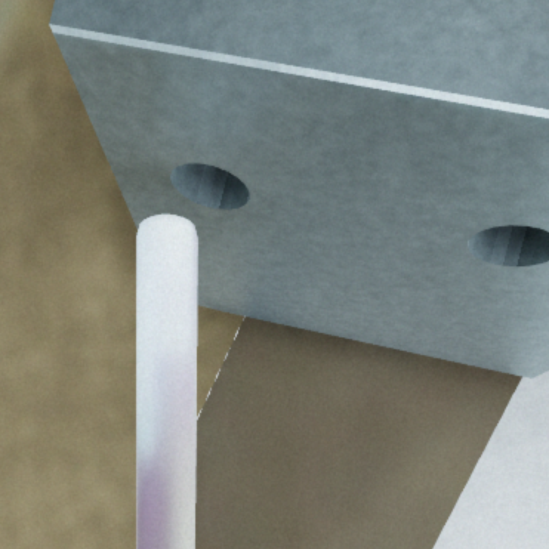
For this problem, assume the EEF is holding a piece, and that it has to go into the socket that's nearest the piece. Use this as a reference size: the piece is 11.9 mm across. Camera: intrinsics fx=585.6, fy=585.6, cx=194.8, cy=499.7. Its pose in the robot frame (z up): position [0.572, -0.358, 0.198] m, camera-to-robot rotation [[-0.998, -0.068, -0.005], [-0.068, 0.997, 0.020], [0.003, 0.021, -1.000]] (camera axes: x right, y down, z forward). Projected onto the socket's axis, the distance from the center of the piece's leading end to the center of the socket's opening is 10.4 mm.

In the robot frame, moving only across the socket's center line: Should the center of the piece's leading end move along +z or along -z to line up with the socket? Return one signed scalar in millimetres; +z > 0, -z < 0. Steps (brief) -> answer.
Move right ≈ 6.4 mm, along [-0.98, 0.17, -0.12]
Move farther from the camera ≈ 1.7 mm, along [0.12, -0.02, -0.99]
z: 6.4 × -0.12 + 1.7 × -0.99 = -2.5 mm
So: -2.5

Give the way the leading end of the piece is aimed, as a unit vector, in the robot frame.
[0.06, -1.00, -0.06]

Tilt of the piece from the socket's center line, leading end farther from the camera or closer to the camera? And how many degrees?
farther, 5°

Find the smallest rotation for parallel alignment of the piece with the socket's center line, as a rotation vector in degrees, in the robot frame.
[-4, 1, -14]

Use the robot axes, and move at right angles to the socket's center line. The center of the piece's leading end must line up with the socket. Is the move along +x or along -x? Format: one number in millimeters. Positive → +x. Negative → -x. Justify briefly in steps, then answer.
Move right ≈ 6.4 mm, along [-0.98, 0.17, -0.12]
Move farther from the camera ≈ 1.7 mm, along [0.12, -0.02, -0.99]
x: 6.4 × -0.98 + 1.7 × 0.12 = -6.1 mm
So: -6.1

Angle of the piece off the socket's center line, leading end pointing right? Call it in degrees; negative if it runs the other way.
-13

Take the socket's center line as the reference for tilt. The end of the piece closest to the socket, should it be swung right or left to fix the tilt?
It should be swung right.

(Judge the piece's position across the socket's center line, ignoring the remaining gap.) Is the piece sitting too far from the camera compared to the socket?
No

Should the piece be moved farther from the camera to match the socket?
Yes
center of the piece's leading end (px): [167, 225]
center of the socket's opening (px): [210, 187]
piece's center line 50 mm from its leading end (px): [166, 478]
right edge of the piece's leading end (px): [196, 227]
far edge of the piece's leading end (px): [165, 239]
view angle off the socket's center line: 64°
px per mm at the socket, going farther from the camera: 2.5
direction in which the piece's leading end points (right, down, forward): [0.00, -1.00, 0.04]
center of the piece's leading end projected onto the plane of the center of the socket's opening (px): [179, 173]
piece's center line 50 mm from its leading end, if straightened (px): [106, 471]
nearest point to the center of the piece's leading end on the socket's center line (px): [197, 238]
